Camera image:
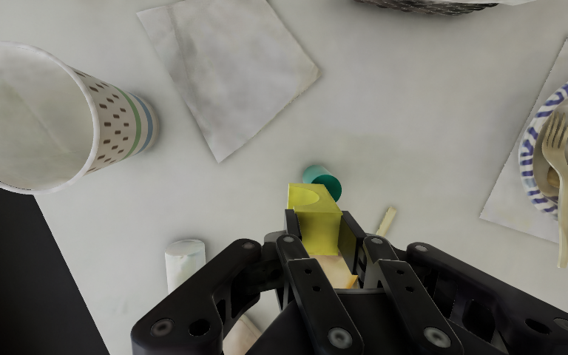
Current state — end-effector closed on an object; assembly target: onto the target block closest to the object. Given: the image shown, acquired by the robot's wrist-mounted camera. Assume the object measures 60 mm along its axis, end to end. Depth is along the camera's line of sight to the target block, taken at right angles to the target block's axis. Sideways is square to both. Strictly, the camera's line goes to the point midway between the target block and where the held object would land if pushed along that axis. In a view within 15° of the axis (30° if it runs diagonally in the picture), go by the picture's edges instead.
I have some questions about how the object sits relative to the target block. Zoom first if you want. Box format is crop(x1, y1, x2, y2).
crop(240, 160, 350, 270)
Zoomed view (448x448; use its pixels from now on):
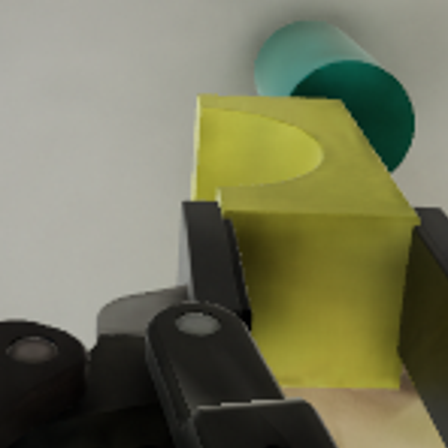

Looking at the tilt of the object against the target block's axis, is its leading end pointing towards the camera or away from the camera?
Towards

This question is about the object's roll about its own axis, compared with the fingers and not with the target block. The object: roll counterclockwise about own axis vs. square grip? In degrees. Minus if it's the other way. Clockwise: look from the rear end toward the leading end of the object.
-0.1

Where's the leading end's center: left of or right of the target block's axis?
Left

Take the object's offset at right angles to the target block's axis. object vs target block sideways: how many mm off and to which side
18.8 mm, left
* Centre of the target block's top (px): x=348, y=127
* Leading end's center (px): x=263, y=163
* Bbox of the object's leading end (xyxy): [189, 93, 340, 230]
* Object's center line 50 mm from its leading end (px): x=302, y=272
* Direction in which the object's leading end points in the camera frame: [-0.05, -0.27, 0.96]
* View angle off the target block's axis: 17.7 deg
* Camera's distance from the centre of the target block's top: 22.2 cm
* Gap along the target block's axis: 3.6 mm
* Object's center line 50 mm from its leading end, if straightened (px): x=298, y=249
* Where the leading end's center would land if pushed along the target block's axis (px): x=262, y=158
